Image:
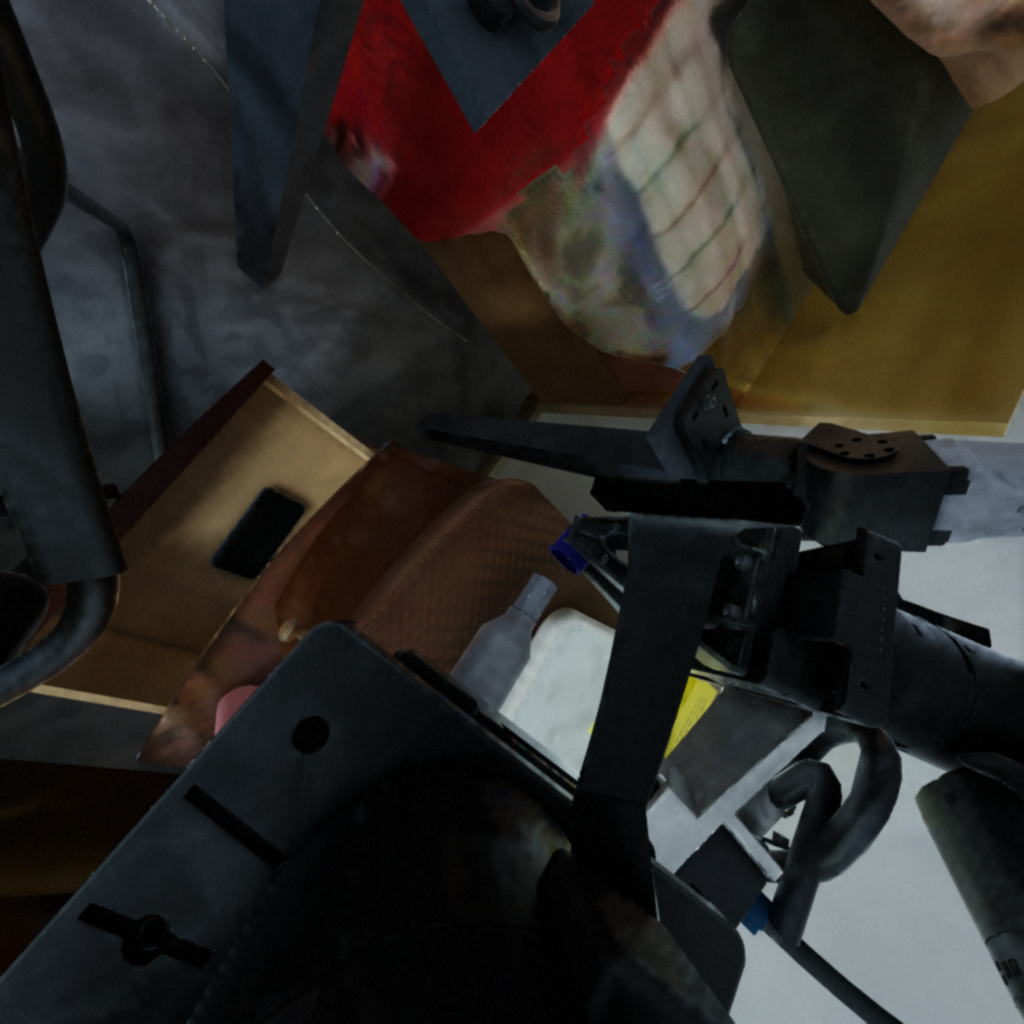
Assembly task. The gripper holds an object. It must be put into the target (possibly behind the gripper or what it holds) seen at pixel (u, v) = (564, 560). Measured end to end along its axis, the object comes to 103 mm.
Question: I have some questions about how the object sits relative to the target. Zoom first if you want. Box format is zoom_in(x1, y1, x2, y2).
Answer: zoom_in(440, 510, 600, 670)
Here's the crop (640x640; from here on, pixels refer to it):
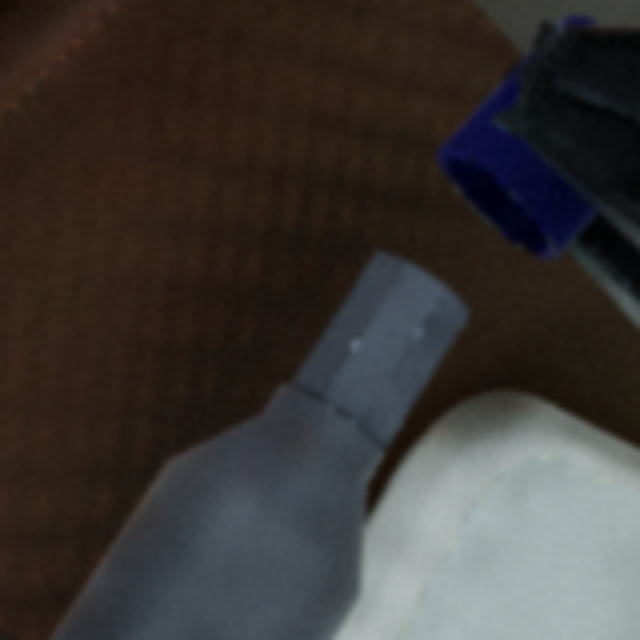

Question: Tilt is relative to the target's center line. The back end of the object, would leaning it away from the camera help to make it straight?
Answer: Yes

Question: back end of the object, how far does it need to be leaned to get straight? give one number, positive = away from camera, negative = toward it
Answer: +4°

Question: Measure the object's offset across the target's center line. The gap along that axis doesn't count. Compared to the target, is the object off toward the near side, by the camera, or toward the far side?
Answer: Toward the far side, 10.4 mm.

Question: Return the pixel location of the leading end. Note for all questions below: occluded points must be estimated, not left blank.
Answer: [421, 285]

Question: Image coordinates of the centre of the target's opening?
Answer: [496, 203]

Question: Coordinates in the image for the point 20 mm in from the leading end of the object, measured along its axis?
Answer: [330, 430]

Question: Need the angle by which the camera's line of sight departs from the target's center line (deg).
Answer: 76

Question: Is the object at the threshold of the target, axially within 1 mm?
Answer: No

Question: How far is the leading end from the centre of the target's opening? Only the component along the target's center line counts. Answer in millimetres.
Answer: 10.9 mm

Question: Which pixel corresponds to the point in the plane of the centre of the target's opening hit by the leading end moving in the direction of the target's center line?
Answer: [482, 220]

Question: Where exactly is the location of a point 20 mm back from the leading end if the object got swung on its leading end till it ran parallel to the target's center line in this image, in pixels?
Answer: [304, 410]
